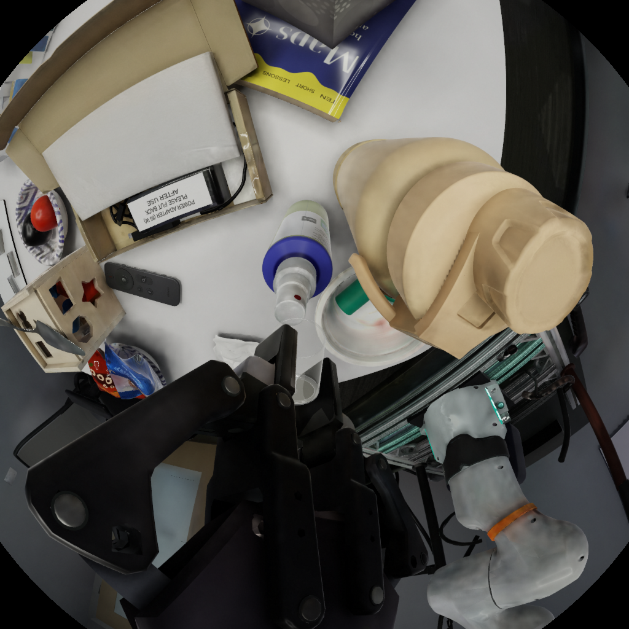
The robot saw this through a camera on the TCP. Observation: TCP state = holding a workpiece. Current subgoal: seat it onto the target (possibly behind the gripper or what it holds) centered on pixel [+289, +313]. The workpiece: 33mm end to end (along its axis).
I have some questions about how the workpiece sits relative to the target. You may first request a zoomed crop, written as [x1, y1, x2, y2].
[260, 280, 360, 380]
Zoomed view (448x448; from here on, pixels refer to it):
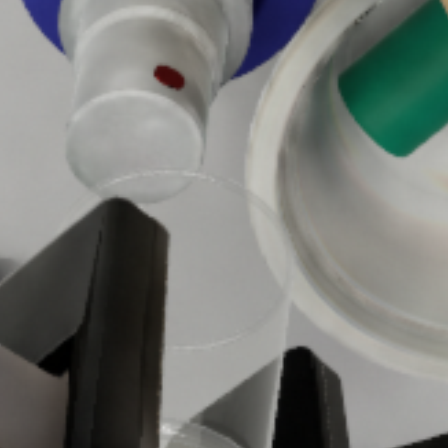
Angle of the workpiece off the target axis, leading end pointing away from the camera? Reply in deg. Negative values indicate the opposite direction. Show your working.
If it were straight, the workpiece would be seen about 41° from end-on
It's seen about 42° from end-on
Its rear end leans 42 - 41 = 1° farther from the camera, so its leading end points closer to the camera
Final answer: -1
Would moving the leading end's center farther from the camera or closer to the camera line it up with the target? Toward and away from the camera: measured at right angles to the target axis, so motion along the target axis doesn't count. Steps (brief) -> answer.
Leading end at (173, 262), target at (133, 151)
Gap along the axis ≈ 17.5 mm
Pushed straight on, it lands at (182, 171)
Its miss has a component of 13.2 px farther from the camera
Scale that way ≈ 6.54 px/mm
Offset = 13.2 / 6.54 = 2.0 mm
Final answer: closer
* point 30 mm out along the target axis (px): (107, 319)
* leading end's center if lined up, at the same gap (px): (119, 242)
